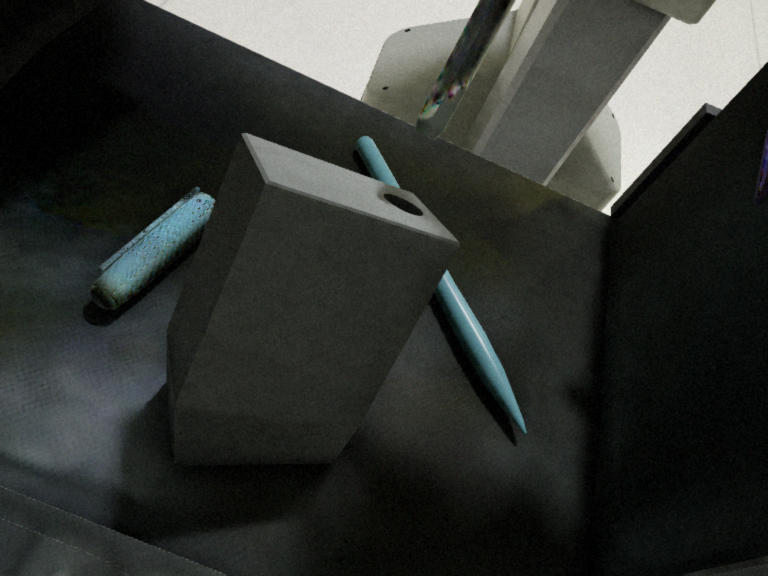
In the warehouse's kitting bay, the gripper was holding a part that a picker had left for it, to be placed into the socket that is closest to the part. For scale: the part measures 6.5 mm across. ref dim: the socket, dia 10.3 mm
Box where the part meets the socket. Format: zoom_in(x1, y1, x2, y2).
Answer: zoom_in(250, 0, 570, 320)
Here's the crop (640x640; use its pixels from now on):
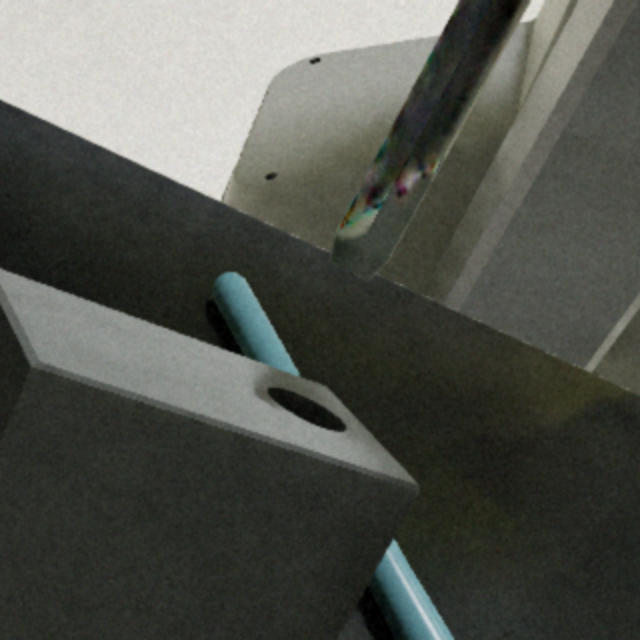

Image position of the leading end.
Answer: (348, 271)

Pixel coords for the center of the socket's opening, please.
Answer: (307, 409)

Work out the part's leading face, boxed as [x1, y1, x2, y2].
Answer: [326, 259, 370, 283]

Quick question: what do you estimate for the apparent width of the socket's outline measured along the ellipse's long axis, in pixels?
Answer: 88 px

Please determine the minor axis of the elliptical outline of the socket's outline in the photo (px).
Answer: 21 px

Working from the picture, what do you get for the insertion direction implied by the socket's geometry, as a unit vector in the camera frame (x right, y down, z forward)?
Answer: [-0.43, 0.83, 0.36]

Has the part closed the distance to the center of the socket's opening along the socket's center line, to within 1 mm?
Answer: no

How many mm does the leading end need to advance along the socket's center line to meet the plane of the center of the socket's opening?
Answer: 16.7 mm

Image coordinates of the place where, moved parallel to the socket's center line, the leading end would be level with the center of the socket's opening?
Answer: (281, 406)

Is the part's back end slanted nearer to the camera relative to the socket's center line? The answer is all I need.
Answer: no

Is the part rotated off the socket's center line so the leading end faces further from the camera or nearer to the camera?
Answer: nearer

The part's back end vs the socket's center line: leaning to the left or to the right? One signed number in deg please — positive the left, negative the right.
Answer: -2

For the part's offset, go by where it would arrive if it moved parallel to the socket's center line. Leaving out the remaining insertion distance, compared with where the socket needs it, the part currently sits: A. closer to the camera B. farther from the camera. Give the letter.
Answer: A

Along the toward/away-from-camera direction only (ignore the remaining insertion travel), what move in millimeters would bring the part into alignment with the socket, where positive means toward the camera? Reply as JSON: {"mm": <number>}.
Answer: {"mm": -4.4}
